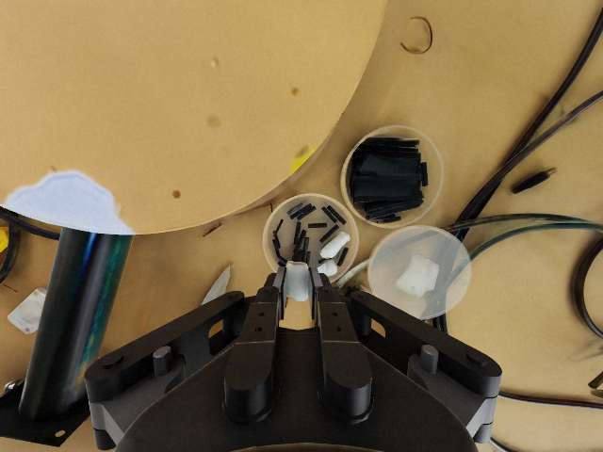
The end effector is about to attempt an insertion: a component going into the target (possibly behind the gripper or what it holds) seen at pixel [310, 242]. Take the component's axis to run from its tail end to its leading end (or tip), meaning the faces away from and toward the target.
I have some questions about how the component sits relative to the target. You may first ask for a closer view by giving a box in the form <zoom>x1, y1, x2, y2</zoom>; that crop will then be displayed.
<zoom>160, 120, 420, 380</zoom>
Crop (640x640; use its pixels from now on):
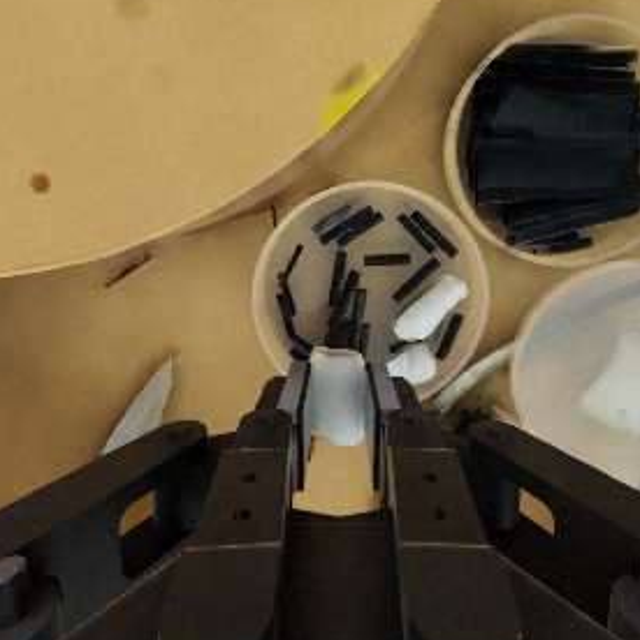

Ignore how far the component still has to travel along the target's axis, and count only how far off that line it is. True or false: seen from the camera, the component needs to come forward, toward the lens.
True

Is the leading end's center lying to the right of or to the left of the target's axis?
Left
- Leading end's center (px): (337, 391)
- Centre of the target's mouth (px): (370, 301)
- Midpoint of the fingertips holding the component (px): (338, 399)
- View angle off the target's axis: 14°
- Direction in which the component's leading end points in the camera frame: [-0.02, -0.15, 0.99]
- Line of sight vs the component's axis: 24°

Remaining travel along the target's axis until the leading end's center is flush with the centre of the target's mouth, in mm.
Can't tell exactly from nearly end-on: about 19 to 38 mm. A side view would settle it.
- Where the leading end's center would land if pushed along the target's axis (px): (337, 360)
